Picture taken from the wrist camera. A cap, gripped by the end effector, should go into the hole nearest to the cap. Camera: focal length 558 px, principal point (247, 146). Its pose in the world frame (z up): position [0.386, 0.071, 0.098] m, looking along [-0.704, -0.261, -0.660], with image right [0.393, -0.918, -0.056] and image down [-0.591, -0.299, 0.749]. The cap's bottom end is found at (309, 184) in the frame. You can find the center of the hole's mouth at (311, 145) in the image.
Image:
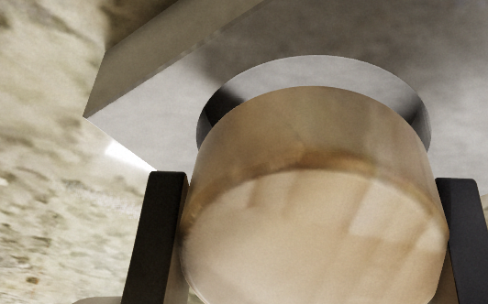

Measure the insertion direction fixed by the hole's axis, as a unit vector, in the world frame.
[0.00, 0.00, -1.00]

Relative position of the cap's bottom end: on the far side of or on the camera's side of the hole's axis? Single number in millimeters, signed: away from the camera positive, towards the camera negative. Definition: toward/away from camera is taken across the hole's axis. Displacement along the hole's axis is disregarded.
-2.5

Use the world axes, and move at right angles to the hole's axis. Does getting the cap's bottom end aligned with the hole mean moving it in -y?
Yes

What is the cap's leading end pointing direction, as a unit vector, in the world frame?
[-0.17, -0.11, -0.98]

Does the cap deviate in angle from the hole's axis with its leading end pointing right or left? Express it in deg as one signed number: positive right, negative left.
1

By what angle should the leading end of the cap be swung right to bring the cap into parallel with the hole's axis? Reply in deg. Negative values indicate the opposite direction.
-1

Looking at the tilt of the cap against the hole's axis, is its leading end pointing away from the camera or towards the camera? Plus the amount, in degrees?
Away, 12°
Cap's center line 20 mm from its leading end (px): (310, 254)
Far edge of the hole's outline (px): (312, 212)
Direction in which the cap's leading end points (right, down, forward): [0.08, -0.60, 0.80]
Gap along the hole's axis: 13.1 mm
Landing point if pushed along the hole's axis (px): (308, 138)
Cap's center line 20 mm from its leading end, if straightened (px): (311, 267)
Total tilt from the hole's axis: 12°
